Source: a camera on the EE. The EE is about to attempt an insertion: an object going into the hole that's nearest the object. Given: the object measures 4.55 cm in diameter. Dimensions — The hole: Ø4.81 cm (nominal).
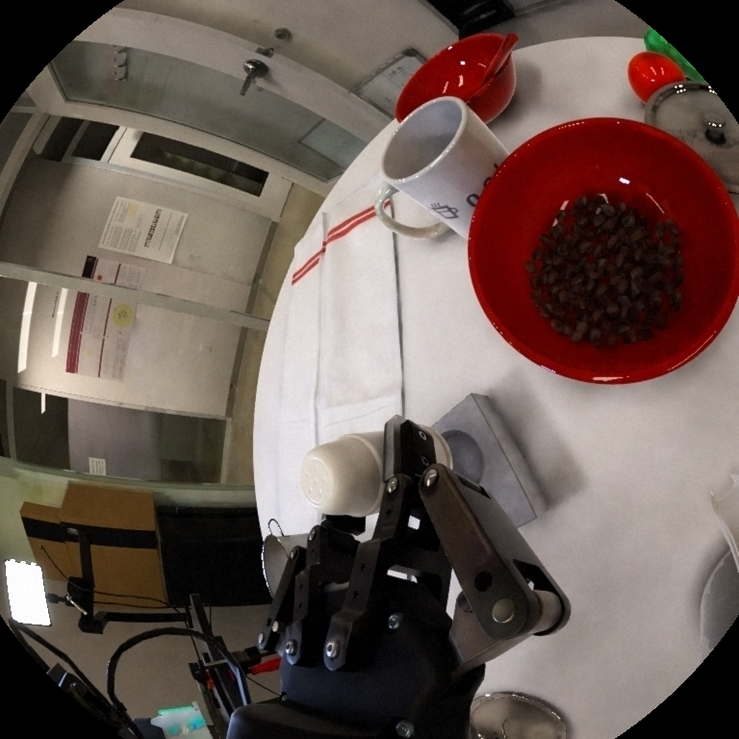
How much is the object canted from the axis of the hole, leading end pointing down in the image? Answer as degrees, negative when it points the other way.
-4

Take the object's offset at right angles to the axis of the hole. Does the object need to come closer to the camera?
No.

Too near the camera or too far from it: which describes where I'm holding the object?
Too near the camera.

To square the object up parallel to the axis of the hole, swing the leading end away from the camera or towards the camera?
towards
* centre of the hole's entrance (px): [453, 464]
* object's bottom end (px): [417, 463]
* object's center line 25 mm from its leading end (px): [390, 468]
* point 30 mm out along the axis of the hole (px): [425, 468]
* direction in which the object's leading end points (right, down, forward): [0.67, 0.13, 0.73]
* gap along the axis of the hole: 0.0431 m
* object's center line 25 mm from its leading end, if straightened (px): [385, 466]
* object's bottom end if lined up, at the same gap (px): [411, 469]
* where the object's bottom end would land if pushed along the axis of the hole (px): [459, 458]
